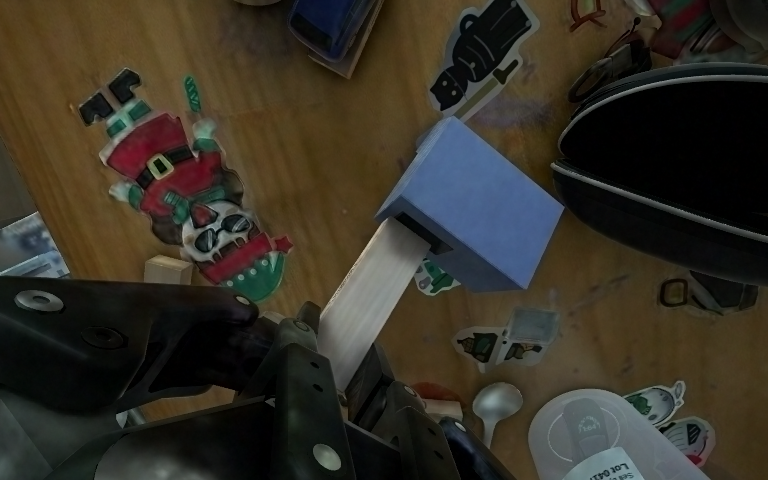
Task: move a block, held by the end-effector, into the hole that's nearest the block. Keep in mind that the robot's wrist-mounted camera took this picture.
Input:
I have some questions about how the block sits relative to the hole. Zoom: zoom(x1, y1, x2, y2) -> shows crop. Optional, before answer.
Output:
zoom(300, 130, 560, 390)
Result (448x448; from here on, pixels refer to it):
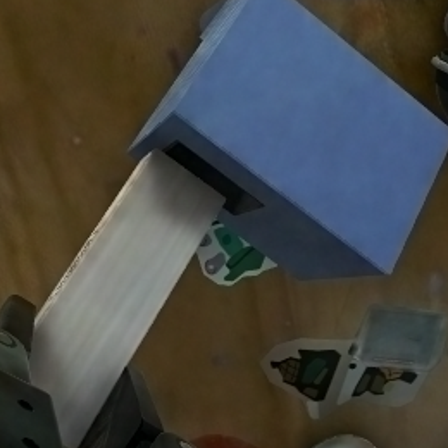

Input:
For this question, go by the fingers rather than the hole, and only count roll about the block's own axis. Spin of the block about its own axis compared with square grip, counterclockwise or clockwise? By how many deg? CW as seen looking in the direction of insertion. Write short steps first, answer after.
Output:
Across its leading end, its midline runs from (148, 152) to (217, 202)
Square in the fingers, that would run from (149, 152) to (217, 202)
So it's rolled about 2° counterclockwise
Answer: counterclockwise, 2 degrees

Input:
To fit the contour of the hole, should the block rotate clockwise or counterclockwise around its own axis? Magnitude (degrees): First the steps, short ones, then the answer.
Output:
Across its leading end, its midline runs from (148, 152) to (217, 202)
Matched to the hole, that would run from (149, 152) to (217, 202)
So it's rolled about 1° counterclockwise
Answer: clockwise, 1 degree

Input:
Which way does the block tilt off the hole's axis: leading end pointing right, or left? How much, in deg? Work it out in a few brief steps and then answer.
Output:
Leading end at (183, 177)
50 mm back along its center line: (86, 331)
If it were straight, that would be at (86, 331)
The difference has a component of 0.1 px left
At about 3.9 px/mm, that's 0.1 / 3.9 = 0.0 mm
Its rear end leans asin(0.0 / 50) = 0° that way
Answer: 0 degrees

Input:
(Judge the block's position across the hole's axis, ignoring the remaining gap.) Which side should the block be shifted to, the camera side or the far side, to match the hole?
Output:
The camera side, 4.7 mm.
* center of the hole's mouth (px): (207, 180)
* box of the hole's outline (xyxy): [157, 142, 261, 213]
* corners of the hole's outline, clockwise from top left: (157, 158), (179, 142), (261, 204), (232, 213)
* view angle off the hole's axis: 67 degrees
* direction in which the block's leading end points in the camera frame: [0.52, -0.79, 0.31]
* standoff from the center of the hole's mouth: 1.3 mm
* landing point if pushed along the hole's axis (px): (185, 174)
